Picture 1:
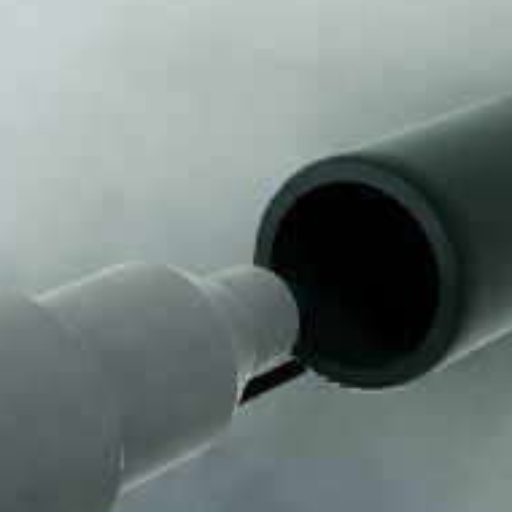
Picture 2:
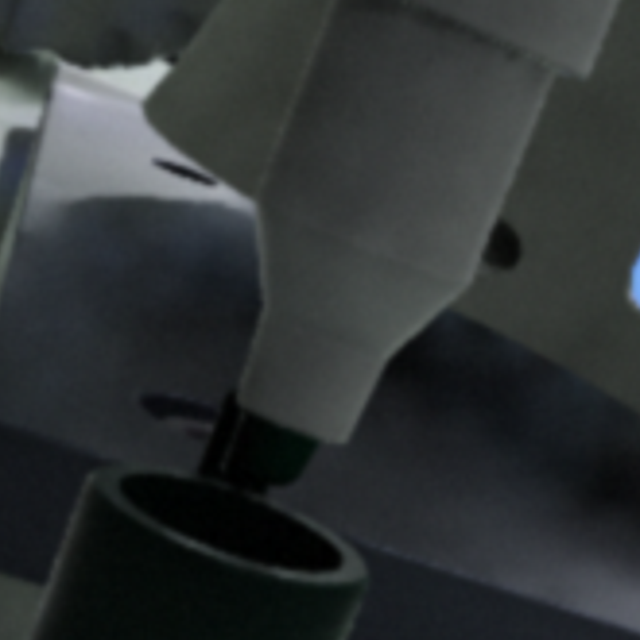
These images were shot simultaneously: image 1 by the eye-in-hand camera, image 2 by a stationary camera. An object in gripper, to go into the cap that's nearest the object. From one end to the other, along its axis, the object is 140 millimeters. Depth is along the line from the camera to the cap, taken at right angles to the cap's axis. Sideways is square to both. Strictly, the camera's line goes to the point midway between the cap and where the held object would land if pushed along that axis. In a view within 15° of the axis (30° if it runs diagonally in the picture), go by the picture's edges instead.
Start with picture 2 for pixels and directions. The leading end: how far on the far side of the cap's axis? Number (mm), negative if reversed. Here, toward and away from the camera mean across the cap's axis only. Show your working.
Picture 2: leading end at (267, 482), cap at (232, 523)
Picture 1: leading end at (293, 297), cap at (353, 275)
Let g be the gap along the axis, d the offset away from picture 2's camera, and s the offset to the right in picture 2
s ≈ 1.1 mm
In picture 2 it looks 3.1 mm out along the axis: 0.97 g + 0.25 d = 3.1
In picture 1 it looks 4.6 mm out along the axis: 0.55 g + 0.82 d + 0.14 s = 4.6
Solving: g = 2.2 mm, d = 4.0 mm
=> 4.0
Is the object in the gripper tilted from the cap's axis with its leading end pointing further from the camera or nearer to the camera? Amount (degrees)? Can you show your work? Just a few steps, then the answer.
If it were straight, the object would be seen about 77° from end-on
It's seen about 81° from end-on
Its rear end leans 81 - 77 = 4° further from the camera, so its leading end points nearer to the camera
=> nearer, 4 degrees
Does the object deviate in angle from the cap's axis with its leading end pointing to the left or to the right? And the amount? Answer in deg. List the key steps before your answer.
Leading end at (267, 482)
20 mm back along its center line: (388, 178)
If it were straight, that would be at (383, 178)
The difference has a component of 4.2 px to the right
At about 17.08 px/mm, that's 4.2 / 17.08 = 0.2 mm
Its rear end leans asin(0.2 / 20) = 1° that way, so its leading end points to the left
=> left, 1 degree
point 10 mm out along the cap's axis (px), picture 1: (280, 309)
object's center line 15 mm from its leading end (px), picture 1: (164, 355)
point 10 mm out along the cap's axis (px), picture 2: (290, 370)
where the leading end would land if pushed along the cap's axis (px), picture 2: (254, 515)
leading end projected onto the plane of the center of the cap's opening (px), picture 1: (308, 290)
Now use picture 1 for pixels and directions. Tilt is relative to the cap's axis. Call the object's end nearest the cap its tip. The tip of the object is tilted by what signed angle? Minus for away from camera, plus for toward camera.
+4°
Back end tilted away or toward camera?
away
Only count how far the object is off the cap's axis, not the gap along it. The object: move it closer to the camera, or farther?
Closer
